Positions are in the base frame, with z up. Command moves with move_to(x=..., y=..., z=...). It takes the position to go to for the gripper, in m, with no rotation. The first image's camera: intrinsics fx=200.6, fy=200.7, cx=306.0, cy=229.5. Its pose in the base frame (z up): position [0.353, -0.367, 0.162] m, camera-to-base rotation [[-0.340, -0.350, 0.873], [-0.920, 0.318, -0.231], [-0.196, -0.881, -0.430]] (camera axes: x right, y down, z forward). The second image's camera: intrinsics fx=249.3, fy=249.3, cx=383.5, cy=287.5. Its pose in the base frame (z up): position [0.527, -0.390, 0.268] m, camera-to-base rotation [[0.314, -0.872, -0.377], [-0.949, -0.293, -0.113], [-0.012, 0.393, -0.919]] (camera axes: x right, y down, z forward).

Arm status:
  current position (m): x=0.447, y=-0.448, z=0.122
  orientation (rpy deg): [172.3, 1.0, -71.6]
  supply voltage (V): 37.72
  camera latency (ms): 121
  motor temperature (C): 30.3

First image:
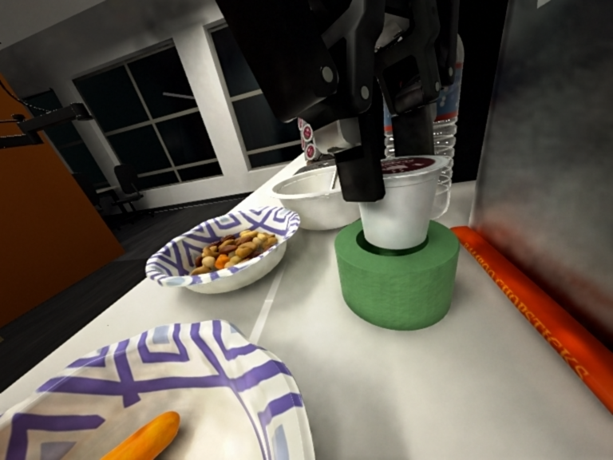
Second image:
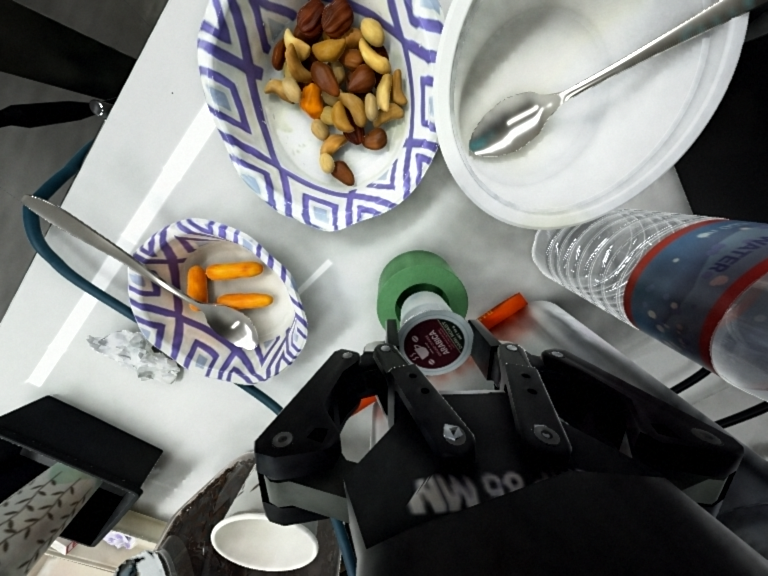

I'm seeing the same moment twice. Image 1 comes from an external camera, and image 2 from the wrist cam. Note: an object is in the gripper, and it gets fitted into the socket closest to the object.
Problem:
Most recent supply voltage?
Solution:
37.72 V

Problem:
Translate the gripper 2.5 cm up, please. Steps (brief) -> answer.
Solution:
Now at x=0.447, y=-0.448, z=0.122
Move by x=0.000, y=0.000, z=0.025
x: 0.447 + 0.000 = 0.447
y: -0.448 + 0.000 = -0.448
z: 0.122 + 0.025 = 0.147
Answer: move_to(x=0.447, y=-0.448, z=0.147)
